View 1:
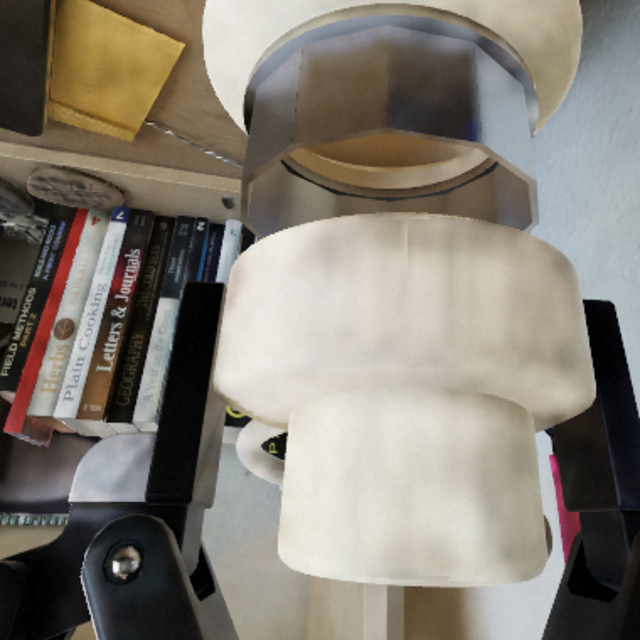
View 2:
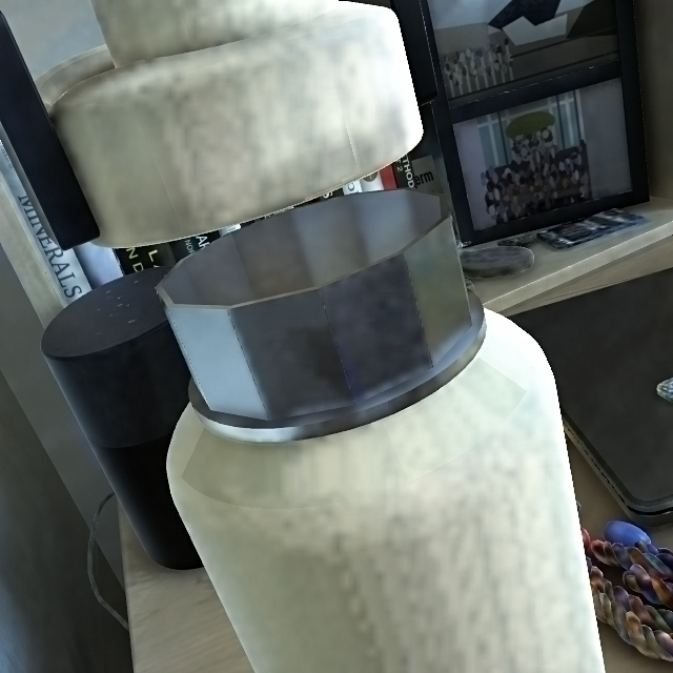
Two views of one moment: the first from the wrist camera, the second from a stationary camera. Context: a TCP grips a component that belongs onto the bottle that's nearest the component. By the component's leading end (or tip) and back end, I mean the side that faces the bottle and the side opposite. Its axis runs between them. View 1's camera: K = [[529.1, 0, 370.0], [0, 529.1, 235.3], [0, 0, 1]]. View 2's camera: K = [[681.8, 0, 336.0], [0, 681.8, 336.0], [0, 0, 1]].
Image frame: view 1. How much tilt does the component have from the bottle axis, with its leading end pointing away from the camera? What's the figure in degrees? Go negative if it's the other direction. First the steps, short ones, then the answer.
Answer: If it were straight, the component would be seen about 69° from end-on
It's seen about 69° from end-on
Its back end leans 69 - 69 = 0°
Answer: 0
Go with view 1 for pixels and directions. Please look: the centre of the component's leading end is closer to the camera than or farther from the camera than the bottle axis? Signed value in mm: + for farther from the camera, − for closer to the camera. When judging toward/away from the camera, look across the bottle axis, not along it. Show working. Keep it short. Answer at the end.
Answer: View 1: leading end at (400,290), bottle at (387,221)
View 2: leading end at (256,183), bottle at (301,241)
Let g be the gap along the axis, d the offset away from view 1's camera, and s the offset to the right in view 1
s ≈ 2.9 mm
In view 1 it looks 14.6 mm out along the axis: 0.88 g + 0.48 d - 0.01 s = 14.6
In view 2 it looks -5.3 mm across the axis (right is positive): -0.51 d - 0.86 s = -5.3
Solving: g = 13.6 mm, d = 5.5 mm
Answer: +5.5
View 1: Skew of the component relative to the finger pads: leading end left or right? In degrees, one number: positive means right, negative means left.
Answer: +1
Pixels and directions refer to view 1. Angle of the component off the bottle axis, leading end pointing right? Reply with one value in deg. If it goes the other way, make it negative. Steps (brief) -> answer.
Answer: Leading end at (400,290)
30 mm back along its center line: (400,442)
If it were straight, that would be at (401,442)
The difference has a component of 1.4 px left
At about 5.4 px/mm, that's 1.4 / 5.4 = 0.3 mm
Its back end leans asin(0.3 / 30) = 1° that way, so its leading end points right
Answer: +1
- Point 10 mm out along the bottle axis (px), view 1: (386,264)
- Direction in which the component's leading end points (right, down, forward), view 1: [0.03, -0.90, 0.44]
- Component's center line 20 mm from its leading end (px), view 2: (222,83)
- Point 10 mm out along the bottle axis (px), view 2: (287,195)
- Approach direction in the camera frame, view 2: [0.27, 0.87, 0.41]
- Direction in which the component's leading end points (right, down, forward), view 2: [0.28, 0.88, 0.39]
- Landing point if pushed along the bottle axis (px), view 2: (277,244)
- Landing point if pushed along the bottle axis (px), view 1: (400,233)
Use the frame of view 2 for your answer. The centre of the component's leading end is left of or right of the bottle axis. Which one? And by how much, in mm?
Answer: 5.2 mm left
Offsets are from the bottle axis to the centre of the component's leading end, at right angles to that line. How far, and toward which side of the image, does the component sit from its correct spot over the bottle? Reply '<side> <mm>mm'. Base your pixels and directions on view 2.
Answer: left 5.2mm
